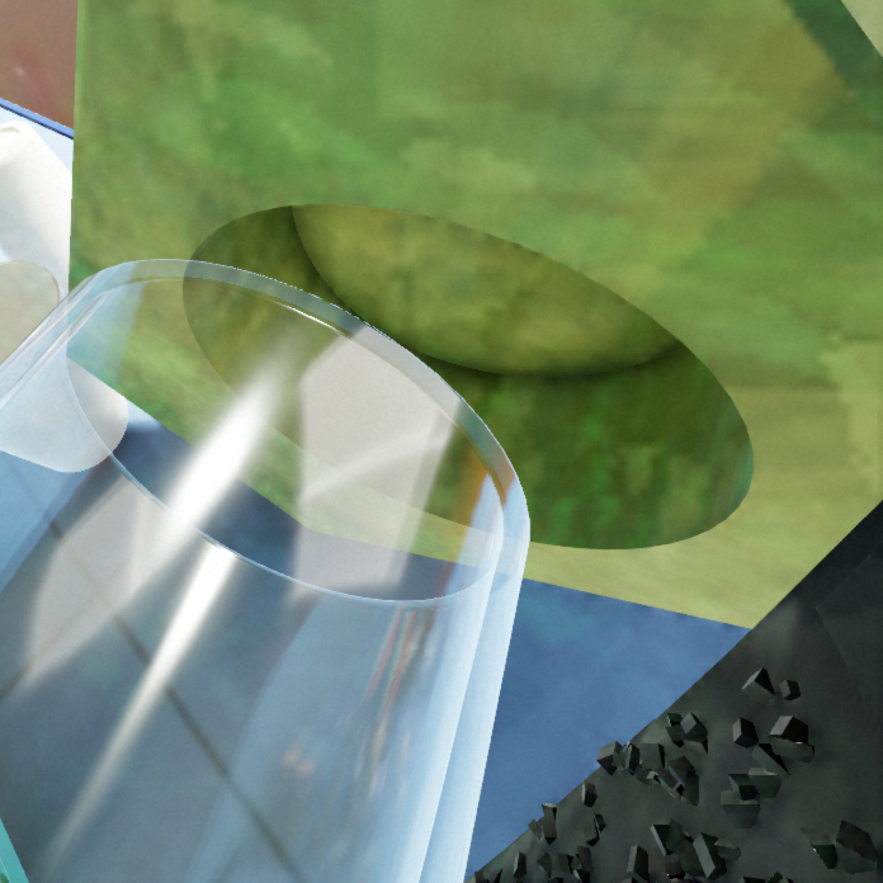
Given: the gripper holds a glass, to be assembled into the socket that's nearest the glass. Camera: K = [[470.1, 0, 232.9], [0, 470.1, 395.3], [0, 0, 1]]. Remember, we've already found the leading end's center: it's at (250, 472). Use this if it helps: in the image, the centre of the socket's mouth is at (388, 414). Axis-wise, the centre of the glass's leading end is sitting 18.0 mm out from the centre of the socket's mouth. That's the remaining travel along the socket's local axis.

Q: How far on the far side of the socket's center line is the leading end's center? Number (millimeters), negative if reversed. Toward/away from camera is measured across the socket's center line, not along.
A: 4

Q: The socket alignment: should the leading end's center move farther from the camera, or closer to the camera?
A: Closer

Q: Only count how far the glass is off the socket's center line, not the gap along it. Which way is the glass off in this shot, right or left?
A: It's off to the left.

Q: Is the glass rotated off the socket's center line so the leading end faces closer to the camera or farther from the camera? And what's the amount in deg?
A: 16 degrees farther

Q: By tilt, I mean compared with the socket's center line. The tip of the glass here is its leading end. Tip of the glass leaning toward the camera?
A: No

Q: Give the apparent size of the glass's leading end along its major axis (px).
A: 526

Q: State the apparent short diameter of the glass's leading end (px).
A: 268

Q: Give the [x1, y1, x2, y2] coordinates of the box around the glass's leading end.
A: [54, 259, 530, 607]

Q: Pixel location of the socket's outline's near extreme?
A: (530, 249)

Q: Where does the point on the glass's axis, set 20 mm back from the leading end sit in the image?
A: (183, 590)

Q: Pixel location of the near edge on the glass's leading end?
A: (310, 290)

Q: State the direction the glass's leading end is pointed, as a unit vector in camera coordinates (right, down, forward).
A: [0.46, -0.68, 0.57]

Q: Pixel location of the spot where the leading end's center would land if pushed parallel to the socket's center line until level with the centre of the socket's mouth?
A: (304, 382)
